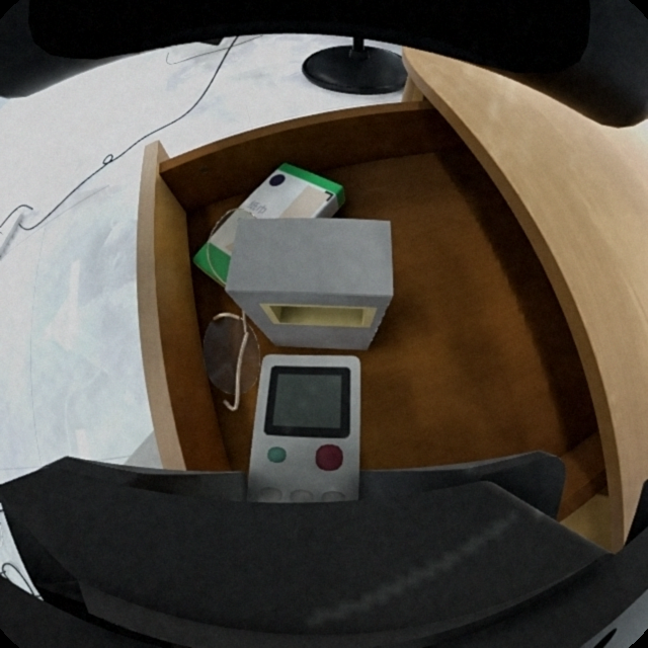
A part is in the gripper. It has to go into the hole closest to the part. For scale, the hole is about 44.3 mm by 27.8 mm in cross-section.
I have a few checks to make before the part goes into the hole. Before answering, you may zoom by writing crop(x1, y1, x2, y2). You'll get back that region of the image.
crop(80, 270, 370, 560)
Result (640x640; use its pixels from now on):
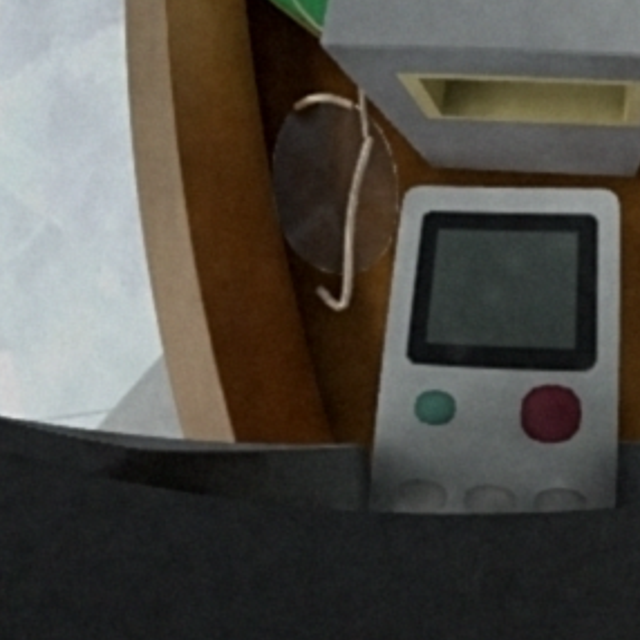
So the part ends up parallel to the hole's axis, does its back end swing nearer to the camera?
No
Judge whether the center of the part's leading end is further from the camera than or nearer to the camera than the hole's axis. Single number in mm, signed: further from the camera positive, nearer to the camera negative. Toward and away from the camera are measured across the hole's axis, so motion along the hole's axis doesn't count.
-8
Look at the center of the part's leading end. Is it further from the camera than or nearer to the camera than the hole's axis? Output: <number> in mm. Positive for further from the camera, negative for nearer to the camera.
-8
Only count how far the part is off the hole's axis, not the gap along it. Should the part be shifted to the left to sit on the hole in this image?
No
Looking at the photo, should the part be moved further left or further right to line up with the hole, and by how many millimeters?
Further right, 1 mm
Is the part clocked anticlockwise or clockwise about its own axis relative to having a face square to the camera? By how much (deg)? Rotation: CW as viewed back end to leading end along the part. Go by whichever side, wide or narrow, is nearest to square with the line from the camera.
Anticlockwise, 6°
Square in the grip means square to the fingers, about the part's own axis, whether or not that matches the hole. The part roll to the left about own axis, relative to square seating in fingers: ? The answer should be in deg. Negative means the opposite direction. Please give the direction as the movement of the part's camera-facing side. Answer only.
+7
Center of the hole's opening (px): (529, 102)
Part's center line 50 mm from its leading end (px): (500, 469)
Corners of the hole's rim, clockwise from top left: (417, 77), (635, 85), (624, 123), (441, 115)
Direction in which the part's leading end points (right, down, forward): [0.04, -0.84, 0.54]
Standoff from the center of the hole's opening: 26 mm
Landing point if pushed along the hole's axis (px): (523, 90)
